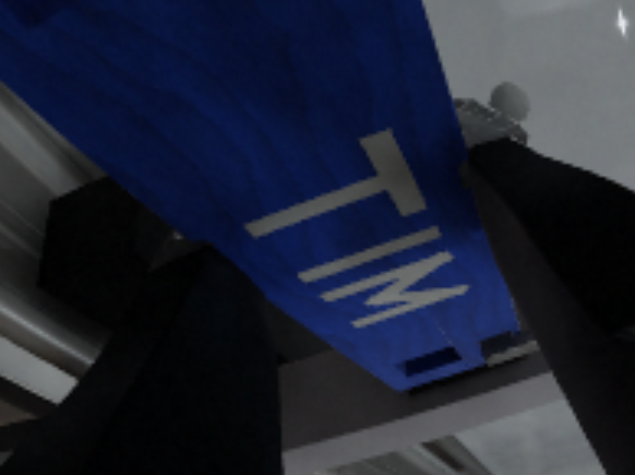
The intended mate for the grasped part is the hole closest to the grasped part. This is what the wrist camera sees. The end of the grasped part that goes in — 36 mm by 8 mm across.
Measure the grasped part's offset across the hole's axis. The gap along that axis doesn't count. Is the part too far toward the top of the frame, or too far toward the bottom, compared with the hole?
Too far toward the bottom
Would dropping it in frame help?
No
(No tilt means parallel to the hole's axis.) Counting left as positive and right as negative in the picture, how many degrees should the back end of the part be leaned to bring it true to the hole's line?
2°
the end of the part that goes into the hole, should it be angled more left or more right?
right
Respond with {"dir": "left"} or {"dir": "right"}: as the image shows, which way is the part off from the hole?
{"dir": "right"}
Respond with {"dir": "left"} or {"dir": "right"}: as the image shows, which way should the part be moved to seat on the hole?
{"dir": "left"}
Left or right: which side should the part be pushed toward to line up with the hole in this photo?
left
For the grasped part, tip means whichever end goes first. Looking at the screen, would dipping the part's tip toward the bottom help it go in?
Yes
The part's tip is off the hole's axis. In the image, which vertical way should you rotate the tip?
Down
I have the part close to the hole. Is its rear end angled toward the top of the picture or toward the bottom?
Bottom
